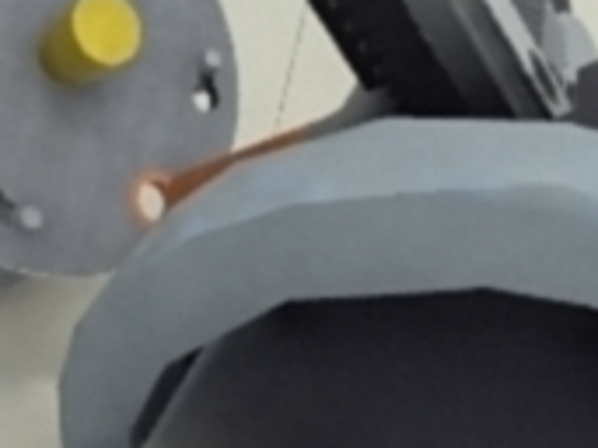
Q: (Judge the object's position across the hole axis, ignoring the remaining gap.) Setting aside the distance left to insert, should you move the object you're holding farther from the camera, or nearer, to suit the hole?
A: Farther
